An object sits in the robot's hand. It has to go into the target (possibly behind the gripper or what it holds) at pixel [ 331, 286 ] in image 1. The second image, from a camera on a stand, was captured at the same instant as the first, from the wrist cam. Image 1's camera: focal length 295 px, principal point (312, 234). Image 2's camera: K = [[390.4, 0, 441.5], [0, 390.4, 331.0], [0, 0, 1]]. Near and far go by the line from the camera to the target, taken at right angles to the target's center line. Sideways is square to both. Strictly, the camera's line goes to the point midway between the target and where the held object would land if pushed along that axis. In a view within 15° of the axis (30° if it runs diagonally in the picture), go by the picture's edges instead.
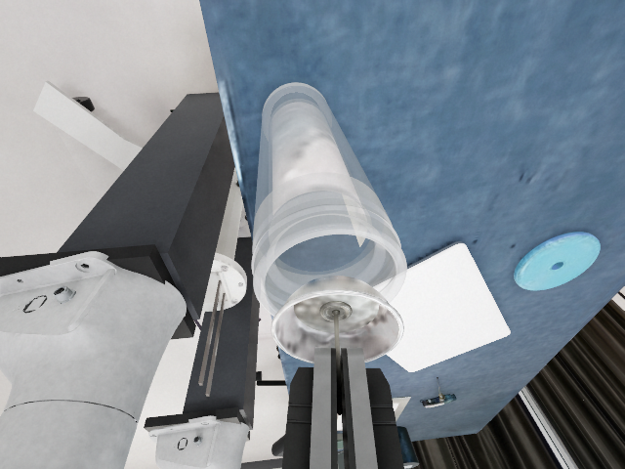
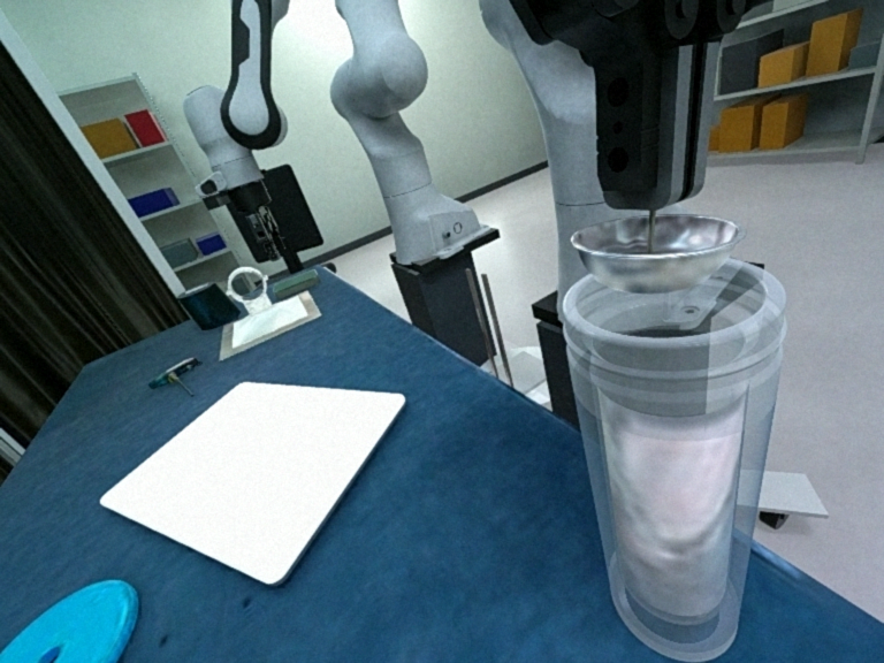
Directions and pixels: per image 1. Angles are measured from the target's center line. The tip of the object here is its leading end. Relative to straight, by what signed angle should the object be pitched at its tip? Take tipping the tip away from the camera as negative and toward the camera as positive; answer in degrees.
+2°

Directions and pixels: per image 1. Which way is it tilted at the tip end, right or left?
right

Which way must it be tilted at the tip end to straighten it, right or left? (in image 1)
left

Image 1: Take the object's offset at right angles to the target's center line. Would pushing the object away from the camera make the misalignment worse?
Yes
